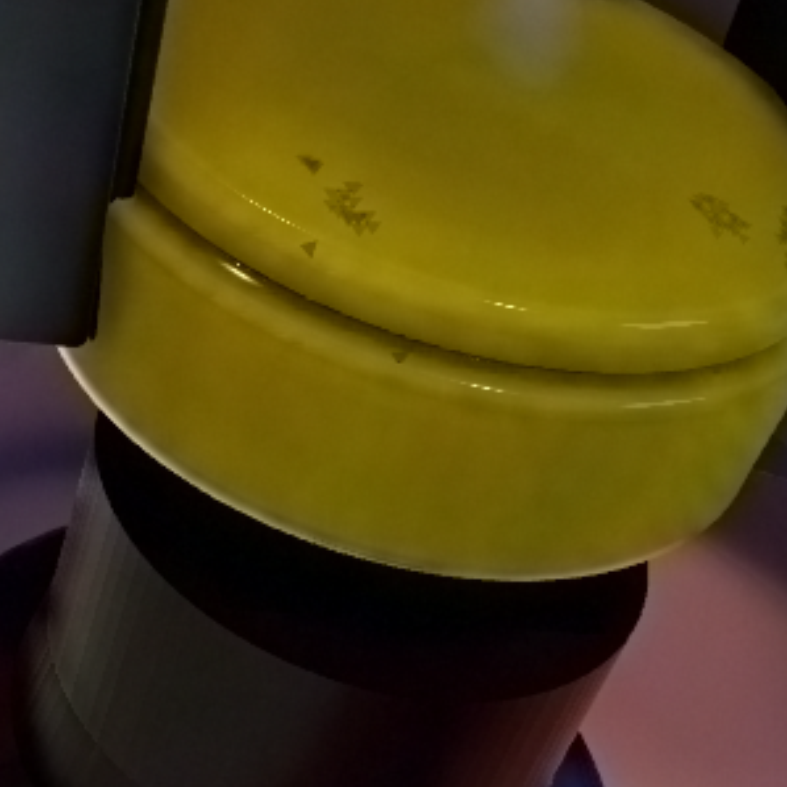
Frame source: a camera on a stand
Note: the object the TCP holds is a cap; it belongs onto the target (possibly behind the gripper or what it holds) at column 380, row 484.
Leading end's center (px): (408, 320)
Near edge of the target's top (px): (308, 673)
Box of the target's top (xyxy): [95, 310, 649, 701]
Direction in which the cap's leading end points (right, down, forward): [-0.25, 0.76, 0.60]
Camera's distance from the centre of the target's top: 9.5 cm
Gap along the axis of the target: 7.6 mm
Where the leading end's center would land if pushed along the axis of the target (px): (367, 426)
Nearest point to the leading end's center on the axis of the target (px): (423, 377)
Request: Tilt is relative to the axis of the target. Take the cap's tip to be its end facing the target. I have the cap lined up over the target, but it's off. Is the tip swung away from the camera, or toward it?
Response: Away from the camera.
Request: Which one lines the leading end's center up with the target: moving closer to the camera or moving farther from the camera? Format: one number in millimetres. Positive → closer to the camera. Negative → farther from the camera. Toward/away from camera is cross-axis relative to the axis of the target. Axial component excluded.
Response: +4.8
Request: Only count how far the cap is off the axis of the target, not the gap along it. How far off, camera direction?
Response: 4.8 mm too far from the camera.
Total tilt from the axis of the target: 3 deg
